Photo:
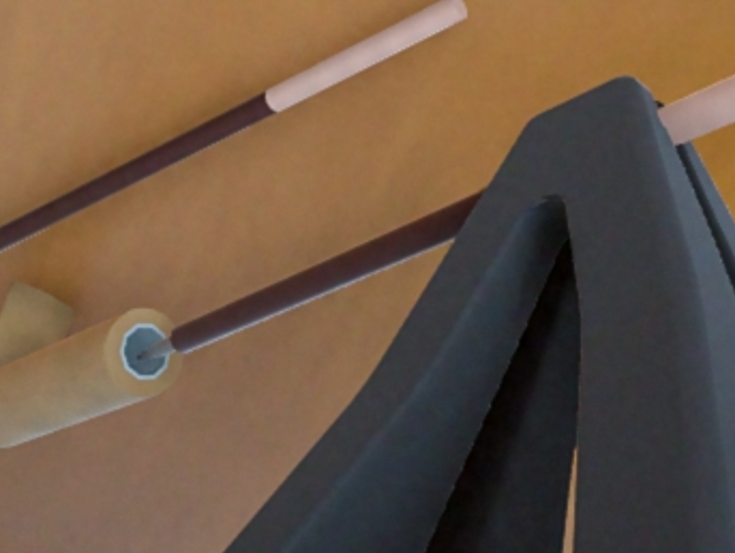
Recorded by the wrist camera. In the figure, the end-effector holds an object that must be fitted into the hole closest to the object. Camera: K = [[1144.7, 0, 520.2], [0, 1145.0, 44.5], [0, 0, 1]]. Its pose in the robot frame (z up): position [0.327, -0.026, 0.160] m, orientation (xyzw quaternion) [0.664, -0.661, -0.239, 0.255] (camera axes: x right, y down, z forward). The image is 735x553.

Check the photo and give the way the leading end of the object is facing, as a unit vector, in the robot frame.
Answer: [-0.68, 0.71, -0.19]
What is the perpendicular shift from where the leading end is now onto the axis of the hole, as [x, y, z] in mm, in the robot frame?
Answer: [-0.6, -1.0, -1.8]
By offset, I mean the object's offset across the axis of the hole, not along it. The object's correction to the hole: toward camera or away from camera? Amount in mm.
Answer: Away from camera, 2 mm.
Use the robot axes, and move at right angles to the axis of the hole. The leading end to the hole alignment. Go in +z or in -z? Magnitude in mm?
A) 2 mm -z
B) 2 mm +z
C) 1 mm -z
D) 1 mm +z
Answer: A
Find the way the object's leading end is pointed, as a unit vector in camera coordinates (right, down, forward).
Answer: [-0.72, 0.39, 0.58]
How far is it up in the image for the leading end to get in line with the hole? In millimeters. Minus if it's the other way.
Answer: 1
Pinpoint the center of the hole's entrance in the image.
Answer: (145, 351)
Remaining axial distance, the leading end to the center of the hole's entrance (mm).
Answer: 1 mm
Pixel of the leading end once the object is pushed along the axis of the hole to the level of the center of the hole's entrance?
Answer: (135, 359)
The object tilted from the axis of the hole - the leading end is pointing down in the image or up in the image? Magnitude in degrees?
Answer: 1.2 deg down
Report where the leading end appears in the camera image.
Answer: (137, 358)
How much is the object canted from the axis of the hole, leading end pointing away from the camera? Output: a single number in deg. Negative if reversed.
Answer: 0.4
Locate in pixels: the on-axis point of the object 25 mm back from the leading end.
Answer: (235, 315)
